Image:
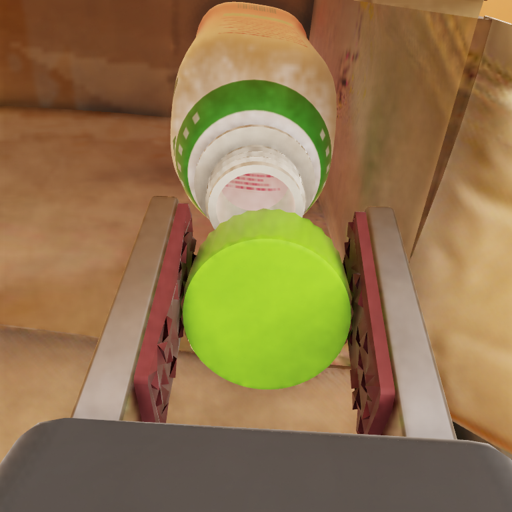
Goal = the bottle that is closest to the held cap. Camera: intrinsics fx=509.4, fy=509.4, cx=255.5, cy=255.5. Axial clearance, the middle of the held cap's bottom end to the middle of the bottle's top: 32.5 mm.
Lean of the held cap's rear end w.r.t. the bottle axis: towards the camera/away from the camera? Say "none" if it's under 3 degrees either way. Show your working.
If it were straight, the held cap would be seen about 36° from end-on
It's seen about 23° from end-on
Its rear end leans 36 - 23 = 13° towards the camera, so its leading end points away from the camera
Answer: Towards

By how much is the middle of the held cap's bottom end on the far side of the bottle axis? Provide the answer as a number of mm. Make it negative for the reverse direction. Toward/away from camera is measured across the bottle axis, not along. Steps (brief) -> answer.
Leading end at (267, 282), bottle at (255, 209)
Gap along the axis ≈ 32.5 mm
Pushed straight on, it lands at (262, 209)
Its miss has a component of 0.7 px away from the camera
Scale that way ≈ 3.44 px/mm
Offset = 0.7 / 3.44 = 0.2 mm
Answer: +0.2

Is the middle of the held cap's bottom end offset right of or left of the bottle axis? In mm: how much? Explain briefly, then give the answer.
Leading end at (267, 282), bottle at (255, 209)
Gap along the axis ≈ 32.5 mm
Pushed straight on, it lands at (262, 209)
Its miss has a component of 6.9 px right
Scale that way ≈ 3.86 px/mm
Offset = 6.9 / 3.86 = 1.8 mm
Answer: 1.8 mm right

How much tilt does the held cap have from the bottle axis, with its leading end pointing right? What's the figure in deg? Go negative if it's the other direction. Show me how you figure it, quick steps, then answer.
Leading end at (267, 282)
10 mm back along its center line: (266, 303)
If it were straight, that would be at (269, 313)
The difference has a component of 2.4 px left
At about 5.31 px/mm, that's 2.4 / 5.31 = 0.5 mm
Its rear end leans asin(0.5 / 10) = 3° that way, so its leading end points right
Answer: +3
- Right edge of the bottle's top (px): (304, 206)
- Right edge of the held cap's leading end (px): (344, 279)
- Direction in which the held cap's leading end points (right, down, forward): [0.04, -0.35, 0.94]
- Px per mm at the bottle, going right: 3.9
